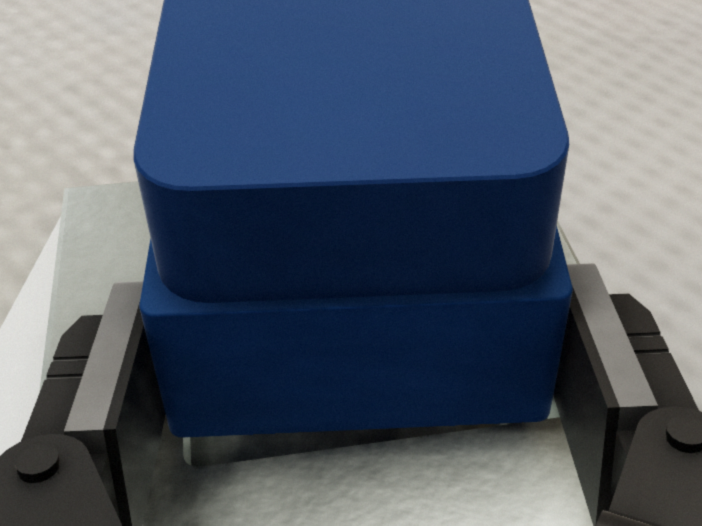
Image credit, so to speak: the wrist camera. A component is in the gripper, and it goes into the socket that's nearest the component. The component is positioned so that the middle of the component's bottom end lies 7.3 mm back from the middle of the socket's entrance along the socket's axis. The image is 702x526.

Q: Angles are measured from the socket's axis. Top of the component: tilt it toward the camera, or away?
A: Away

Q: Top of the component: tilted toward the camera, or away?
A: Toward

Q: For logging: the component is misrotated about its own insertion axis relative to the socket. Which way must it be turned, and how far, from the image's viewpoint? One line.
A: counterclockwise 7.4 degrees

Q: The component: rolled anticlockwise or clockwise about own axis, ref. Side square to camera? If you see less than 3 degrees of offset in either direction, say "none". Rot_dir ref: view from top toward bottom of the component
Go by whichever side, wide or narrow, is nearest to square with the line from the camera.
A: none

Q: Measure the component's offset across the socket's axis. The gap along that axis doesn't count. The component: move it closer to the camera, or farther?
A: Farther

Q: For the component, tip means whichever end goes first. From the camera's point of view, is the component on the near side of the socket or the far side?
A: The near side.

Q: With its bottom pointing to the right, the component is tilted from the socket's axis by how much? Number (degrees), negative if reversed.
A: 1.0

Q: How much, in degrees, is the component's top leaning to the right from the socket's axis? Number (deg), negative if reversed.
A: -1.0
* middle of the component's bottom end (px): [354, 283]
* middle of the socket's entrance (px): [356, 301]
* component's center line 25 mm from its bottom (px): [352, 187]
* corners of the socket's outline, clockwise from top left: [176, 211], [480, 180], [582, 413], [183, 469]
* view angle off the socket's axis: 46.4 degrees
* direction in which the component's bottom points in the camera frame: [0.01, 0.76, 0.66]
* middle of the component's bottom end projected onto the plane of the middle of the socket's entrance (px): [355, 311]
